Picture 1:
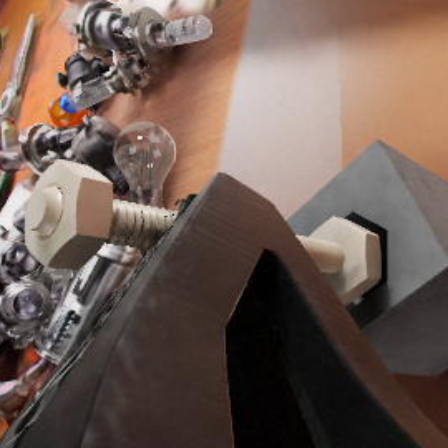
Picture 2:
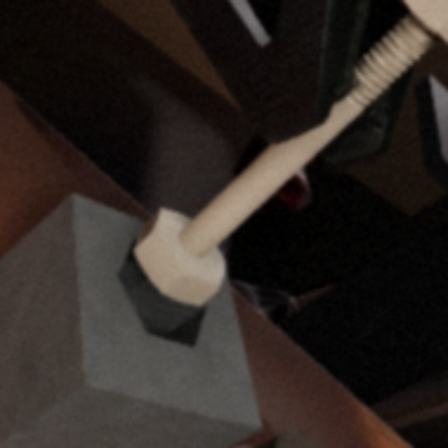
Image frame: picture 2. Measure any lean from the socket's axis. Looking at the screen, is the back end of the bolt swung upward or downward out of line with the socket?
upward
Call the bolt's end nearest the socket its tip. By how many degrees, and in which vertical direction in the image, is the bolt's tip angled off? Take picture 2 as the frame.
5° down
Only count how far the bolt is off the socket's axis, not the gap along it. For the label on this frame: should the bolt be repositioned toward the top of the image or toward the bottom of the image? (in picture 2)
Bottom
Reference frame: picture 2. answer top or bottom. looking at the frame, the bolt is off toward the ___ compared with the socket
top
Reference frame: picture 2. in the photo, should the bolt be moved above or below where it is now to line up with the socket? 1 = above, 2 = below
2
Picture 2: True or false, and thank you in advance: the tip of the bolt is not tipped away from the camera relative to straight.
True
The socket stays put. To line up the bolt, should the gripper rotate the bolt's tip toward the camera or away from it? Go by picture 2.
Rotate the tip 5° away from the camera.
